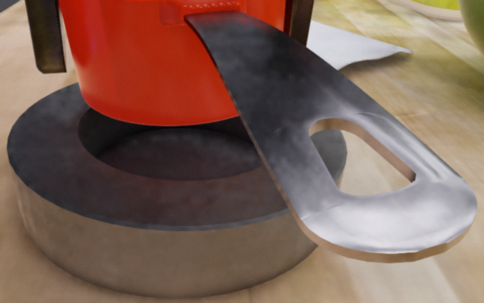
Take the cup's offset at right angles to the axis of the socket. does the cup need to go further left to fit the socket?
no
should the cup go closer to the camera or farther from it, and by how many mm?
closer to the camera, 4.2 mm
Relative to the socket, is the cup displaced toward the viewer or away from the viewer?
Away from the viewer
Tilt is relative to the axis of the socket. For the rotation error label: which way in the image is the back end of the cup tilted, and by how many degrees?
Left, 5°
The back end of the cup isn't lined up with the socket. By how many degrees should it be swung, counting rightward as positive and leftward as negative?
+5°
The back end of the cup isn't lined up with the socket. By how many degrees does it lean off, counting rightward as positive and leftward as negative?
-5°
